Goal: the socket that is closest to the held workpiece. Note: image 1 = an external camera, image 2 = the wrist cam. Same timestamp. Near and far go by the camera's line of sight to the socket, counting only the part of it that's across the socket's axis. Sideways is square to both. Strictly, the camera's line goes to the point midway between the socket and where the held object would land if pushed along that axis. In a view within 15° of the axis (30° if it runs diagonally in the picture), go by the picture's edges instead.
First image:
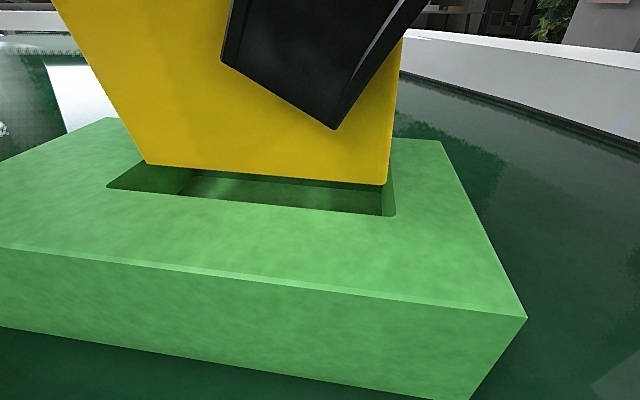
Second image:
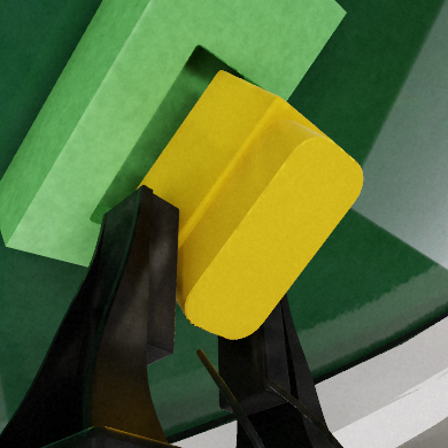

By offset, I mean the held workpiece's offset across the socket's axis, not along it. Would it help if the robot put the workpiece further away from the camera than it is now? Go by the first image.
No
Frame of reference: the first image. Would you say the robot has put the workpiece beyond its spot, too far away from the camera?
Yes
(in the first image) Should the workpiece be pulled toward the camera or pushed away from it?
pulled
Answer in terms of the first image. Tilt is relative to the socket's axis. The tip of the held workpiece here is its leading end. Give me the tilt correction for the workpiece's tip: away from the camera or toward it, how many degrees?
Toward the camera, 7°
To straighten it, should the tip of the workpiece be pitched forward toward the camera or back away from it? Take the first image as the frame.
The tip should be pitched forward toward the camera.
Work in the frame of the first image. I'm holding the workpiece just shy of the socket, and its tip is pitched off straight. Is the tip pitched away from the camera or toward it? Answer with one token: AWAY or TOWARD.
AWAY
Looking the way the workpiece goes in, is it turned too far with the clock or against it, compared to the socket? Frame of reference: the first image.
With it
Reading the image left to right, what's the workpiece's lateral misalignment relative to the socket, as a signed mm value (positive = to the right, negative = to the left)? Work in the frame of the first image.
+3.2 mm
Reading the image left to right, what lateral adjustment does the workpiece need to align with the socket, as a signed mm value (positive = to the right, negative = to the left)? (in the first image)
-3.2 mm
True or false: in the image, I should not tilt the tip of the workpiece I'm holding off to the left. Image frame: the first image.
False
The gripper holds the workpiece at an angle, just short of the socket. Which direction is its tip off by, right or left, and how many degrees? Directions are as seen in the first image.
Right, 6 degrees
